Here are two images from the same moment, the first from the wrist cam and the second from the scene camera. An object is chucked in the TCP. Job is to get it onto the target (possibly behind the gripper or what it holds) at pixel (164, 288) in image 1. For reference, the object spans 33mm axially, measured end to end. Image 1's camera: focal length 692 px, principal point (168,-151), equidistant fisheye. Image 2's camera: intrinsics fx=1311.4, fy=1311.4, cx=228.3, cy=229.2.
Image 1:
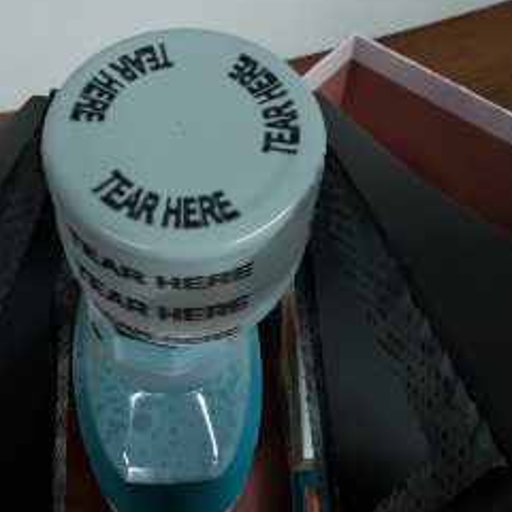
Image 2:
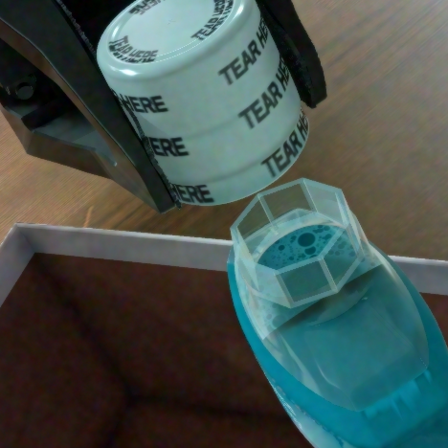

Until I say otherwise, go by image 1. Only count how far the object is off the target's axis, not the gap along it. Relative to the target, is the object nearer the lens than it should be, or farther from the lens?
Nearer
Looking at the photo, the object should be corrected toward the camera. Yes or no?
No
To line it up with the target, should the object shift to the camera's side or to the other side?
the other side
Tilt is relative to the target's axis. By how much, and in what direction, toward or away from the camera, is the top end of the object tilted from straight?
6° toward the camera
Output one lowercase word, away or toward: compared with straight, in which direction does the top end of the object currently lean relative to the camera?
toward
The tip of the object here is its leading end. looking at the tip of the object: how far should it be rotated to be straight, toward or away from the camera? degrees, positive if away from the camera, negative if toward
-6°
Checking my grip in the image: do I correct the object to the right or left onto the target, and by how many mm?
Left, 3.2 mm
